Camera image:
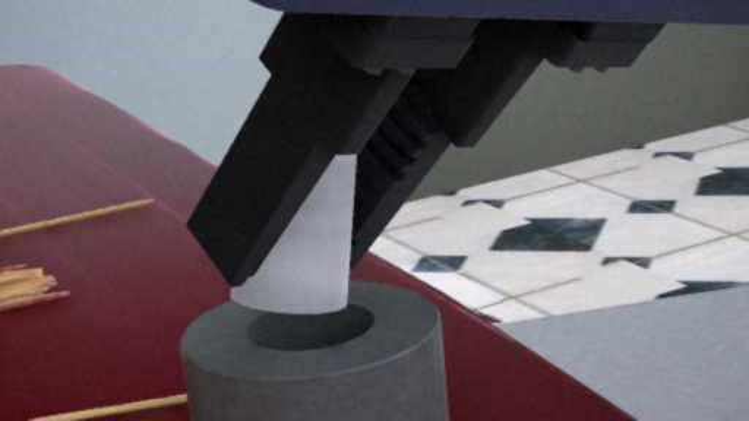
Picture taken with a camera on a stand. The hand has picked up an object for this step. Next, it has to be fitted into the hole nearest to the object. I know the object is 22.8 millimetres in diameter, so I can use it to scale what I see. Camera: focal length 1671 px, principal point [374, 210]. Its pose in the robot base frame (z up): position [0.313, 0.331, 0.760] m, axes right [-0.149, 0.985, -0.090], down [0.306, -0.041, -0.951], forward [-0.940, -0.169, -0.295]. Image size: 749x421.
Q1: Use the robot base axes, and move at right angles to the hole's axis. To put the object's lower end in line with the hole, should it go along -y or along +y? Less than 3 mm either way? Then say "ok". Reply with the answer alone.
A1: ok
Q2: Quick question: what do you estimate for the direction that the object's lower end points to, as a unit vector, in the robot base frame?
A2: [0.16, -0.15, -0.98]
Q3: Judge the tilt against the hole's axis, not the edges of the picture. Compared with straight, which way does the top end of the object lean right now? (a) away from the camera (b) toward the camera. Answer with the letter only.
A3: a
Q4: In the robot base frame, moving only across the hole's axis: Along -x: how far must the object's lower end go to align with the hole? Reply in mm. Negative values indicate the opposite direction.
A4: 9.2
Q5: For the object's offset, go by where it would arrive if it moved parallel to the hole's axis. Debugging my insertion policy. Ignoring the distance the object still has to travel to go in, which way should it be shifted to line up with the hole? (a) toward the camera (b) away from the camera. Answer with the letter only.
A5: b
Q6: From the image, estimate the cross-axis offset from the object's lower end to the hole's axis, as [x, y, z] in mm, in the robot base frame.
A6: [-9.2, 1.5, 0.0]
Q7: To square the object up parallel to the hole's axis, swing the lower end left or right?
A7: Right
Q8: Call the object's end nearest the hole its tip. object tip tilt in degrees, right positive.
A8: -11
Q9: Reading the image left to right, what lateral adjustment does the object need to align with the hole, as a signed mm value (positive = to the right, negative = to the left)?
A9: +3.6 mm
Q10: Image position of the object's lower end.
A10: [288, 299]
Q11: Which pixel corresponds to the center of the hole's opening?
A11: [310, 325]
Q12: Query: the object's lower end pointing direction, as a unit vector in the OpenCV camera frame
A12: [-0.09, 0.98, 0.17]
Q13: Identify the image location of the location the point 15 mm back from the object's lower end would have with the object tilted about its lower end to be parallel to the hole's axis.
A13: [280, 225]
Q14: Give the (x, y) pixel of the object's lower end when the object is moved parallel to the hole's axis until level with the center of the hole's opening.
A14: [293, 343]
